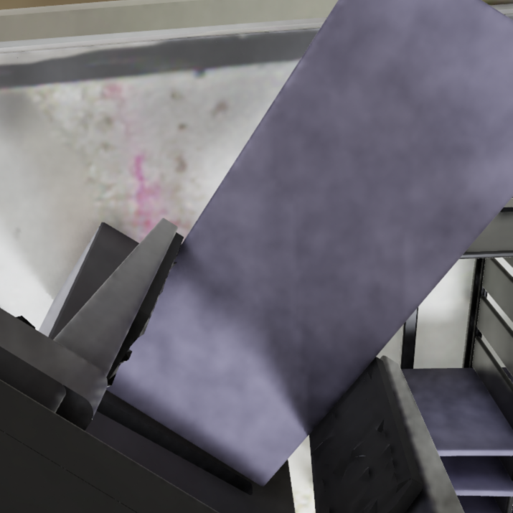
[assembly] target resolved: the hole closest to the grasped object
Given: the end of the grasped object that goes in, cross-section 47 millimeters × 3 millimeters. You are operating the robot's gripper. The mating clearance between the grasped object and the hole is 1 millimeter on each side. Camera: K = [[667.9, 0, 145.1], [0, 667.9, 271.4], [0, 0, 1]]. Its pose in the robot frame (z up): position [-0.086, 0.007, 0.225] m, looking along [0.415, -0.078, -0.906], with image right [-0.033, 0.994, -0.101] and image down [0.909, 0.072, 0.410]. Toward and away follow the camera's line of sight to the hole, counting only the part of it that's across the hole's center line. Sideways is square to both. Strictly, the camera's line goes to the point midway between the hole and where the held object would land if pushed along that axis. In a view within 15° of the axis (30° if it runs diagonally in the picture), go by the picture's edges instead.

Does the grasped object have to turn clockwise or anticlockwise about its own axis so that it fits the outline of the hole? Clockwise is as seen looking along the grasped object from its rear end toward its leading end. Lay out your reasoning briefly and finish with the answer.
Across its leading end, its midline runs from [97, 382] to [260, 483]
Matched to the hole, that would run from [94, 388] to [260, 475]
So it's rolled about 7° clockwise
So: Anticlockwise
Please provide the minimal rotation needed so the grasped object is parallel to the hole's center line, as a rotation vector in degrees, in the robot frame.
[0, 0, -2]
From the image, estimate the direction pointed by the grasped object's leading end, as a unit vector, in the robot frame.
[0.89, -0.46, 0.00]
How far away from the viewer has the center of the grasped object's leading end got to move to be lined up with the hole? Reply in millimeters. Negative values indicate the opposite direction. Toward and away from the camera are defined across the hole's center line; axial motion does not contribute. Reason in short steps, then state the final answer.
Leading end at [178, 433], hole at [166, 441]
Gap along the axis ≈ 2.9 mm
Pushed straight in, it lands at [172, 441]
Its miss has a component of 4.8 px away from the viewer
Scale that way ≈ 2.4 px/mm
Offset = 4.8 / 2.4 = 2.0 mm
So: -2.0
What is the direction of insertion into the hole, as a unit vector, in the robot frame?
[0.87, -0.49, 0.00]
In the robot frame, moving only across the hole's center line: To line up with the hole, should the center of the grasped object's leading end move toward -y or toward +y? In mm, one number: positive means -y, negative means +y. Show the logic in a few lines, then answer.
Move to the right ≈ -1.0 mm, along [0.46, 0.82, 0.34]
Move away from the viewer ≈ -2.0 mm, along [0.17, 0.30, -0.94]
y: -1.0 × 0.82 + -2.0 × 0.3 = -1.4 mm
So: 1.4
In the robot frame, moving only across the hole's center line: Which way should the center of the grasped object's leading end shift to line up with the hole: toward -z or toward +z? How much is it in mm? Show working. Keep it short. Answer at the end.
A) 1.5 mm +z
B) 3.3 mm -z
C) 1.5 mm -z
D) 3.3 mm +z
Move to the right ≈ -1.0 mm, along [0.46, 0.82, 0.34]
Move away from the viewer ≈ -2.0 mm, along [0.17, 0.30, -0.94]
z: -1.0 × 0.34 + -2.0 × -0.94 = 1.5 mm
So: A
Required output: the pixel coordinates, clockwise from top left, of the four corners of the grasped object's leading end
[98, 379], [260, 479], [259, 487], [95, 385]
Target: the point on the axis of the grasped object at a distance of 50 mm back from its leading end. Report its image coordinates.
[301, 268]
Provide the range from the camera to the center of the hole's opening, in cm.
16.2 cm
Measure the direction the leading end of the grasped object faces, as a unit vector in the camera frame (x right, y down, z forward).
[-0.49, 0.78, 0.40]
